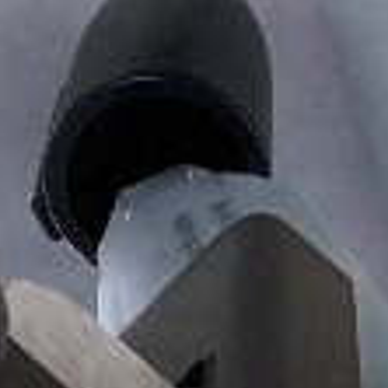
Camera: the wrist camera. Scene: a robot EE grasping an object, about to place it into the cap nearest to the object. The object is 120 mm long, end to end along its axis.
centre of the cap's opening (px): (157, 182)
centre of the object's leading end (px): (186, 251)
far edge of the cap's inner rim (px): (146, 266)
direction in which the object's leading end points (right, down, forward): [-0.13, -0.07, 0.99]
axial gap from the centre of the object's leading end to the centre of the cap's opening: 17.8 mm
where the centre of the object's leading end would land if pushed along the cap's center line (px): (195, 177)
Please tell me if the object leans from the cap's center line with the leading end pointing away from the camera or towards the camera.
away
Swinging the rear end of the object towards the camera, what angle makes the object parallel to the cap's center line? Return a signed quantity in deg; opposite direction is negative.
-15
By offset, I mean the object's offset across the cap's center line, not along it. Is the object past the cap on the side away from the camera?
No
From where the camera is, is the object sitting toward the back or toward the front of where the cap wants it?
front
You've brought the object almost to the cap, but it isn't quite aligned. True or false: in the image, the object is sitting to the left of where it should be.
False
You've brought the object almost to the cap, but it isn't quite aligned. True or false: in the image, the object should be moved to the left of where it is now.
True
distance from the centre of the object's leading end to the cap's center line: 3.7 mm
